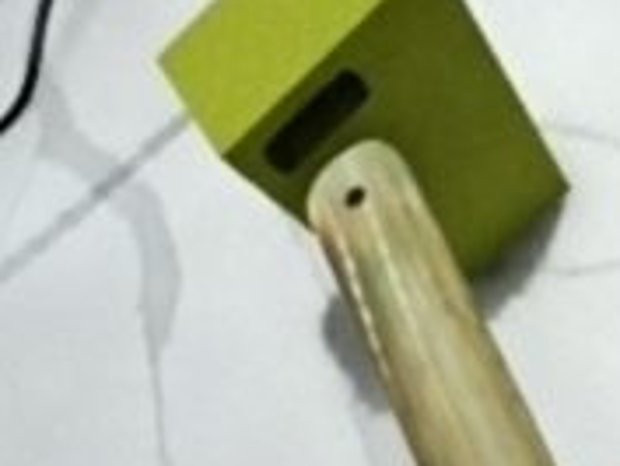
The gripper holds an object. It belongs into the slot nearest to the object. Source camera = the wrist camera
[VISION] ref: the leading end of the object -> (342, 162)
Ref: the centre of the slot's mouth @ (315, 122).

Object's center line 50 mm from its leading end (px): (405, 295)
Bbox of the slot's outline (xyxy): [264, 70, 368, 174]
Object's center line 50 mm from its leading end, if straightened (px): (436, 283)
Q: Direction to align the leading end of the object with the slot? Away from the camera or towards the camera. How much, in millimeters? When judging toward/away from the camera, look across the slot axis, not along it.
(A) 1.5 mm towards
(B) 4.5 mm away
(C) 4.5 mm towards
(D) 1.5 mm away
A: C
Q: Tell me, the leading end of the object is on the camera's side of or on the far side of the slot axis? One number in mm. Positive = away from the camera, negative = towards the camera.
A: 4.5
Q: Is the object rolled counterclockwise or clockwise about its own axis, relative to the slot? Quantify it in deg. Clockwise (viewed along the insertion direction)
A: Counterclockwise, 1 deg
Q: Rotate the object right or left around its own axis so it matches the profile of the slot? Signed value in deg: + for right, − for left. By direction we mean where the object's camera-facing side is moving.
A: 1
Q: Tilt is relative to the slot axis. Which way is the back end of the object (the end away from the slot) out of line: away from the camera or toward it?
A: Toward it
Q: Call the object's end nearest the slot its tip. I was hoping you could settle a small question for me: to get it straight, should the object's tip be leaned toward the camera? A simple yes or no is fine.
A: Yes
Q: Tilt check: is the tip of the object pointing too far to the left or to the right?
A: right
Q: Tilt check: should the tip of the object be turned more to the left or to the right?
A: left
